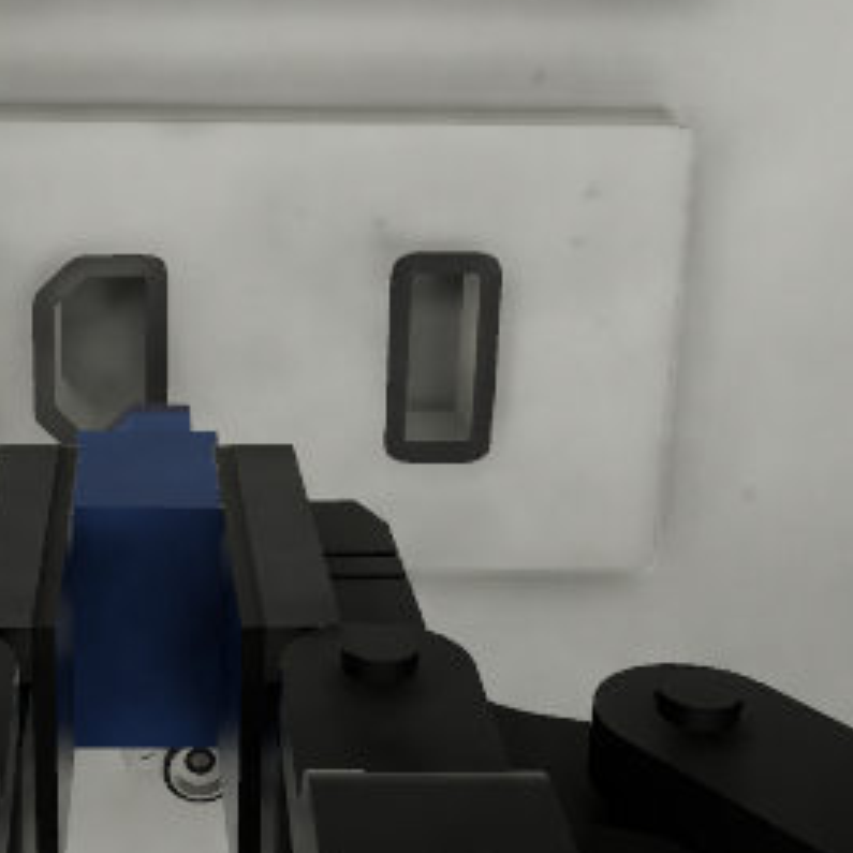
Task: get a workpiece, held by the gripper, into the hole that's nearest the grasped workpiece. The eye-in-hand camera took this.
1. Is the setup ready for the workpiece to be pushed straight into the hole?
Not yet. Shift the workpiece 5.2 mm left and 2.6 mm to the near side. Then push it straight in.
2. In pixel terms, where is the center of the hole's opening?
[100, 358]
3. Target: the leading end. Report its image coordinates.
[145, 493]
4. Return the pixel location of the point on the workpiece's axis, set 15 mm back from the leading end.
[146, 565]
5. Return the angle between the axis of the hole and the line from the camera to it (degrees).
18 deg
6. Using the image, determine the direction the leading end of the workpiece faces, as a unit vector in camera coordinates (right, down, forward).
[-0.02, -0.32, 0.95]
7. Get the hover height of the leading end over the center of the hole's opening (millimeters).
31.1 mm
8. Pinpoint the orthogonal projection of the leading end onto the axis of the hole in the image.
[90, 464]
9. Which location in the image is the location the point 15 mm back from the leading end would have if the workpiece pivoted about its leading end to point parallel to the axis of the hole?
[144, 561]
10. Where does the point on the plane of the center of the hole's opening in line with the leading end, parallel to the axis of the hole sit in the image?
[147, 384]
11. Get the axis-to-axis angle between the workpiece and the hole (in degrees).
1 deg
